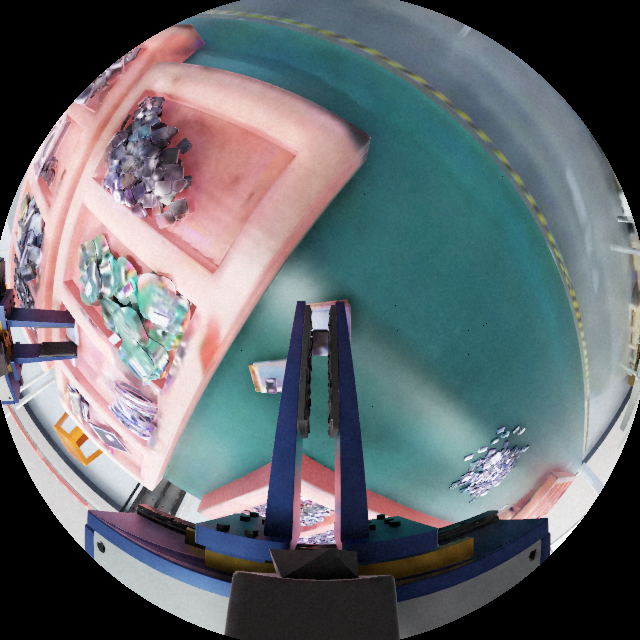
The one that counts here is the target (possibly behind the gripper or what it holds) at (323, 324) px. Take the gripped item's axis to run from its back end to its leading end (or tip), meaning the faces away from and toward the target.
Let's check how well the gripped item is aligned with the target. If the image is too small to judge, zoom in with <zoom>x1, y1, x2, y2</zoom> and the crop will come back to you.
<zoom>240, 270, 360, 390</zoom>
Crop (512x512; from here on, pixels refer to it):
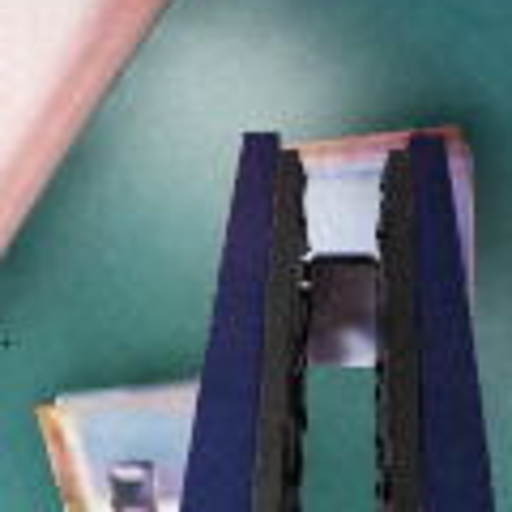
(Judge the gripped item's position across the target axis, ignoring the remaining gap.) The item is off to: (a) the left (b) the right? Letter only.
a
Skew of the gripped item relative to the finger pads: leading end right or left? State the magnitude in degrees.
Can't tell exactly from this view: somewhere between 19 deg left and 24 deg right. A closer look or another angle would help.
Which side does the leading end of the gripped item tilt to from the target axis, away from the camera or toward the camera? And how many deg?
Unclear from this view: somewhere between 7 deg toward and 33 deg away. I'd look again from closer, or from another side.
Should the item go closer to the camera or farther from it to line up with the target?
Farther
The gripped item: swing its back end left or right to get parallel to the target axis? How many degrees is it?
Can't tell exactly from this view: probably between 24 deg left and 16 deg right. A closer look or another angle would help.
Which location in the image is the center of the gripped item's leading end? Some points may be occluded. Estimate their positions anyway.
[343, 306]
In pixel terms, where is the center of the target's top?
[357, 231]
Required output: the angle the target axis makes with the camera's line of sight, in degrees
18 deg
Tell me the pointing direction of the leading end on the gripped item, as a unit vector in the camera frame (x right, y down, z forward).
[0.01, -0.29, 0.96]
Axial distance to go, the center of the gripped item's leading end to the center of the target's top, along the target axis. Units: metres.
0.0437 m
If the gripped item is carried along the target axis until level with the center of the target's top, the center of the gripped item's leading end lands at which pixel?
[345, 205]
